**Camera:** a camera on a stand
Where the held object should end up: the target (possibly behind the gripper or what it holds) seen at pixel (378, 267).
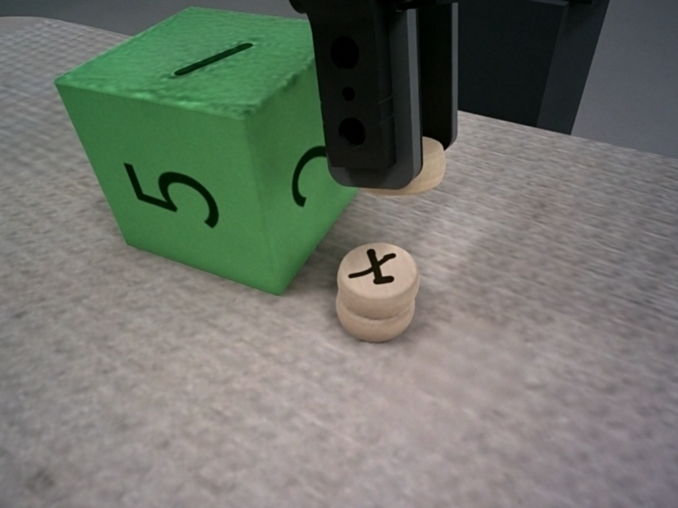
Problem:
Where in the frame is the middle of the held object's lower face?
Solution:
(398, 182)

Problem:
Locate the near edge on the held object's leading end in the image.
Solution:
(398, 197)

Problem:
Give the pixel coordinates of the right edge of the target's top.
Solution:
(418, 267)

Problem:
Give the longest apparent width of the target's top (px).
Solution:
78

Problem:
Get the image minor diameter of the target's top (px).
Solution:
55

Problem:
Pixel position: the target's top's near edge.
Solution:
(377, 297)

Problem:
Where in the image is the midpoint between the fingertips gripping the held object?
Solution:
(396, 137)

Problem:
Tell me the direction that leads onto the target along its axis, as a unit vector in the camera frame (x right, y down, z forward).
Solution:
[0.06, 0.72, 0.69]

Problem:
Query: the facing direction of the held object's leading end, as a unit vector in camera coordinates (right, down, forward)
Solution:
[0.07, 0.89, 0.45]

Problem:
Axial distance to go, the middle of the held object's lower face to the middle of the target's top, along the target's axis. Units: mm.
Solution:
27 mm

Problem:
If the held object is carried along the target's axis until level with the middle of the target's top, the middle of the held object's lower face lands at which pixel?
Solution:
(395, 253)

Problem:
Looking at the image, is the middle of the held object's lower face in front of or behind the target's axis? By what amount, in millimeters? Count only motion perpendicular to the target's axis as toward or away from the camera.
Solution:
6 mm behind

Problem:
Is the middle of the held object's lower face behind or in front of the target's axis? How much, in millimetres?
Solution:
6 mm behind

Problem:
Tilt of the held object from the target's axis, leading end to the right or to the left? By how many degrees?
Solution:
2° right

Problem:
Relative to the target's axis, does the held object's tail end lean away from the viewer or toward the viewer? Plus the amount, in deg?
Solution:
17° away

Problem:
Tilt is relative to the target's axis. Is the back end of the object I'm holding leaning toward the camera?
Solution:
No.
